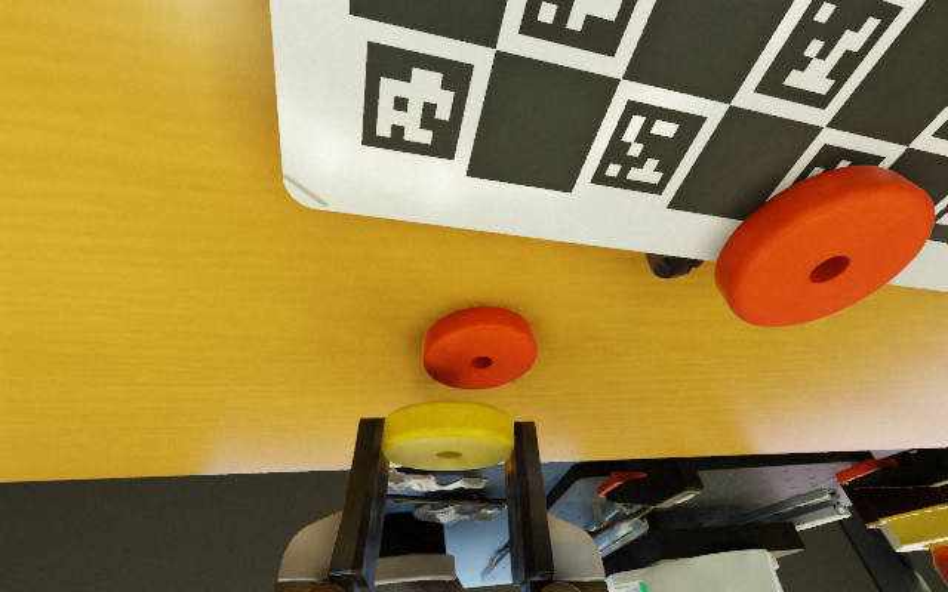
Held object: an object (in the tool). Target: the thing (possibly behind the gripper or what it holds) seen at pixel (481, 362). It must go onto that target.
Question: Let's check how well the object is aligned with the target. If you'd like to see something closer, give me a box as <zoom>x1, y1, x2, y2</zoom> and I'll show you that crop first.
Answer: <zoom>250, 240, 540, 530</zoom>
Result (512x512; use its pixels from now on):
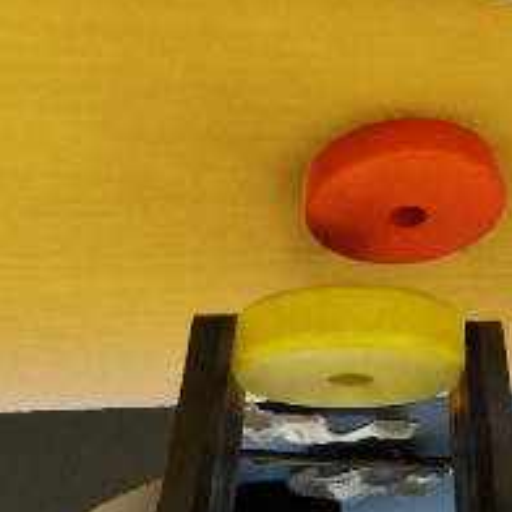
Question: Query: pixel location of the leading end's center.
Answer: (350, 322)
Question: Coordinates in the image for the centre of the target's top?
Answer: (407, 217)
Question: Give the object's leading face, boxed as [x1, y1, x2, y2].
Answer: [233, 278, 465, 357]
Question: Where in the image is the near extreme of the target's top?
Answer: (405, 156)
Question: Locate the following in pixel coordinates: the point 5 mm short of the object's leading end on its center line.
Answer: (350, 353)
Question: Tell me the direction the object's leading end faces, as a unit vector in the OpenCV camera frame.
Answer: [-0.02, -0.82, 0.58]
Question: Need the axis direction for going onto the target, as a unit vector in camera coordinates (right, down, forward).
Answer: [-0.09, -0.75, 0.66]
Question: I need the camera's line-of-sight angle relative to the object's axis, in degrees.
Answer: 71°
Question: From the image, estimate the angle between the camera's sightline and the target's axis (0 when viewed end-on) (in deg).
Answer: 58°
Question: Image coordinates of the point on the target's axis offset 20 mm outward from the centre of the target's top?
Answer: (419, 318)
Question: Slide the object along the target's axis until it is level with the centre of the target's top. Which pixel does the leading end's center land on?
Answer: (344, 214)
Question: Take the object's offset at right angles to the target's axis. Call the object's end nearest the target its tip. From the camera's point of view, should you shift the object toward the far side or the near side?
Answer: The far side
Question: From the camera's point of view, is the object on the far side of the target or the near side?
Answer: The near side
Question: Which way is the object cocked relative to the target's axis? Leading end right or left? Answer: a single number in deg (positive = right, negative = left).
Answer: 4
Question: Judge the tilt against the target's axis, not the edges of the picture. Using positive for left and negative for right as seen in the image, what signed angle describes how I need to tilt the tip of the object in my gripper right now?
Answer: 4°
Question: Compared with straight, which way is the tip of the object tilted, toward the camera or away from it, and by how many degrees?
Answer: Toward the camera, 6°
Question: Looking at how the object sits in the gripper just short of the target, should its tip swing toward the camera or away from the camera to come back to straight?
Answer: Its tip should swing 6° away from the camera.
